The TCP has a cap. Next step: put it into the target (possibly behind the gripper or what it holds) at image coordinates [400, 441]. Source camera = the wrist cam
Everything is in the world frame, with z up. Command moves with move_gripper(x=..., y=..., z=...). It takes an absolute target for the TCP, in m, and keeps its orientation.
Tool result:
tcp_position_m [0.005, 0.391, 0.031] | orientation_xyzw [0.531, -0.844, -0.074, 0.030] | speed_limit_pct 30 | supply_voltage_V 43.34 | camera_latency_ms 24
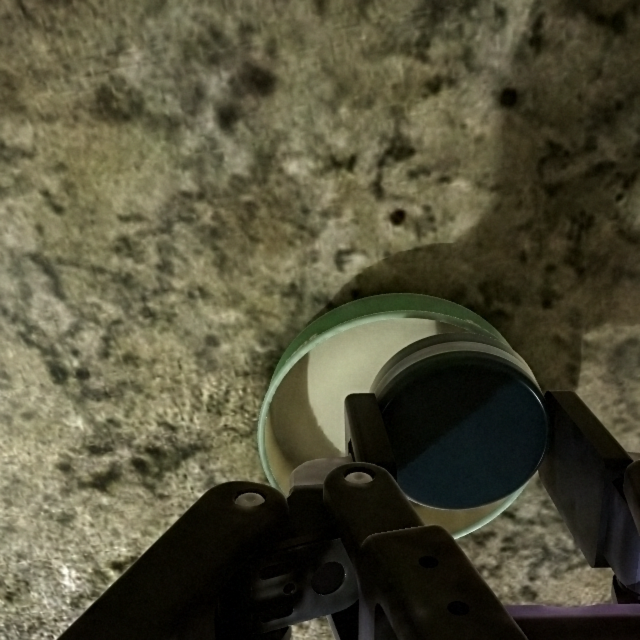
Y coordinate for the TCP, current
0.391
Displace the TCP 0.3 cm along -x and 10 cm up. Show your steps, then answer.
Now at [0.005, 0.391, 0.031]
Move by [-0.003, 0.000, 0.100]
x: 0.005 - 0.003 = 0.002
y: 0.391 + 0.000 = 0.391
z: 0.031 + 0.100 = 0.131
Answer: move_gripper(x=0.002, y=0.391, z=0.131)
